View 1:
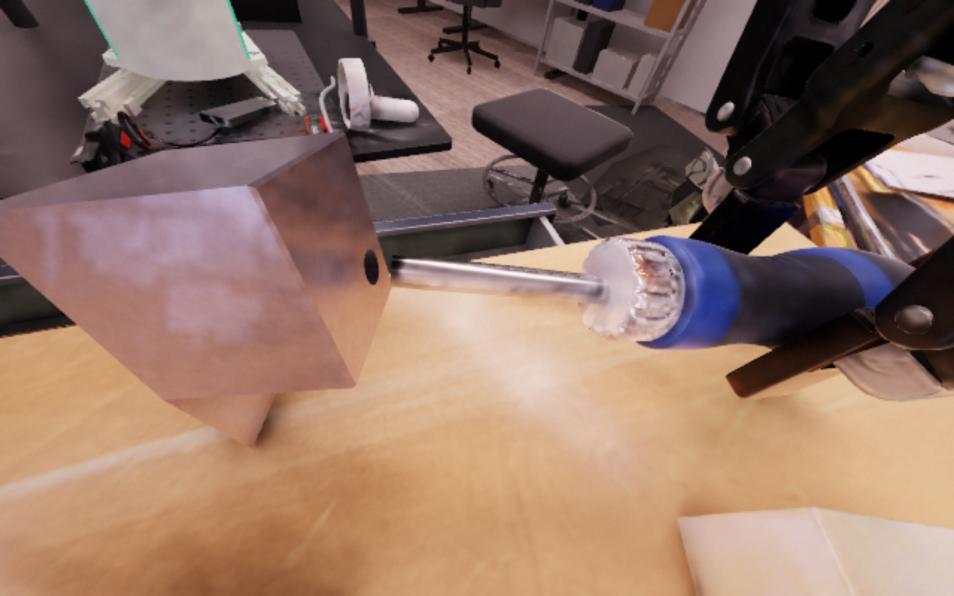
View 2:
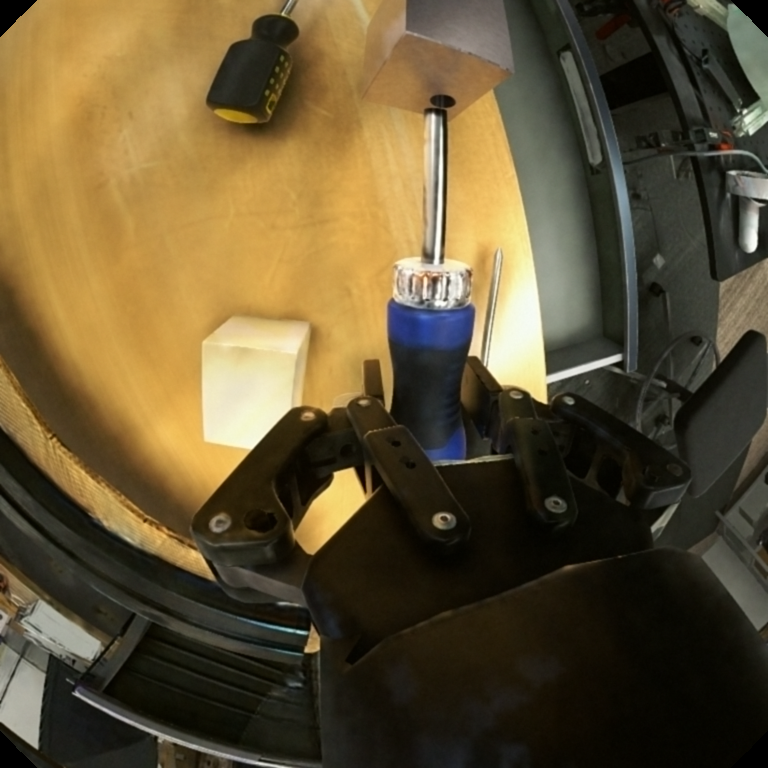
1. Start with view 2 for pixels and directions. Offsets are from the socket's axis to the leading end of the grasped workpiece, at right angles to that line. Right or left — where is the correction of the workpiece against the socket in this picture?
Right
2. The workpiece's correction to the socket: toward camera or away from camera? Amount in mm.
Away from camera, 2.0 mm.
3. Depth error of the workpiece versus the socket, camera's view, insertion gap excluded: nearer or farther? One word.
nearer
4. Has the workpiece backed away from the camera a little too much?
No
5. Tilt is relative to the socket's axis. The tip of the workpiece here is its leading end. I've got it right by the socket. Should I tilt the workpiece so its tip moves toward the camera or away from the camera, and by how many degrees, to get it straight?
Tip away from the camera, 19°
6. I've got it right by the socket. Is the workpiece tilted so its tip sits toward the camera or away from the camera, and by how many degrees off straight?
Tip toward the camera, 19°
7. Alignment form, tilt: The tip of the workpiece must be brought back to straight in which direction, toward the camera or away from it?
The tip must be brought back 19° away from the camera.
